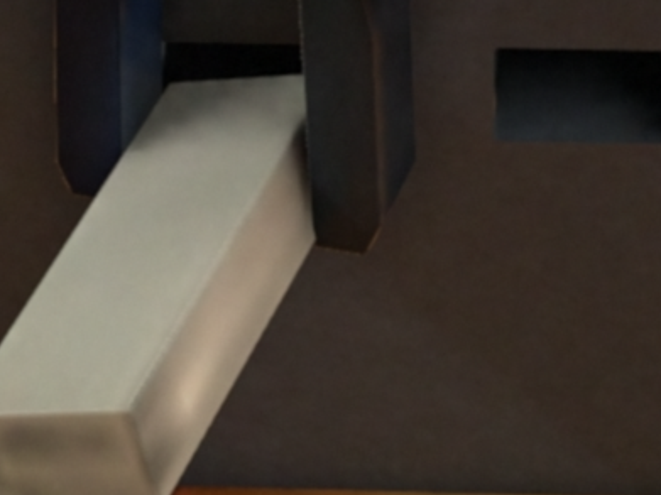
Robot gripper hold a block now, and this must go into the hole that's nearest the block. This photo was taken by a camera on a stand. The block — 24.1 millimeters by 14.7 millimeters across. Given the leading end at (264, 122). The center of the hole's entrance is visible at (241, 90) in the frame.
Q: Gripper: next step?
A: Swing the block's tail end 15.5° right, pivoting on its leading end. Twist it 15.5° clockwise, as seen from its tail end. Shift the block 4 mm left and 1 mm to the far side. Then push it straight in.

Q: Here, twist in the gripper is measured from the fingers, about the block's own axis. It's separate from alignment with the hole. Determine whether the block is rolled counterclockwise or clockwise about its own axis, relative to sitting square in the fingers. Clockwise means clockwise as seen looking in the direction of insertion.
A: Counterclockwise

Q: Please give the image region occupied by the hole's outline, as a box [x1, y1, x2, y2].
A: [147, 41, 334, 137]

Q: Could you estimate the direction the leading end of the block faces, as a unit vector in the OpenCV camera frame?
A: [0.34, -0.53, 0.78]

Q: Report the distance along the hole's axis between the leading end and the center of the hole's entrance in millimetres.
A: 8 mm

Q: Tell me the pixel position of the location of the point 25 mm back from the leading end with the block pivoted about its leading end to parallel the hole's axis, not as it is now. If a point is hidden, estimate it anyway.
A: (251, 236)

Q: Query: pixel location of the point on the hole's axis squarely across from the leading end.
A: (236, 127)

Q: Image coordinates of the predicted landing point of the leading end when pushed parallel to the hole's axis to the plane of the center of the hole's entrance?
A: (268, 85)
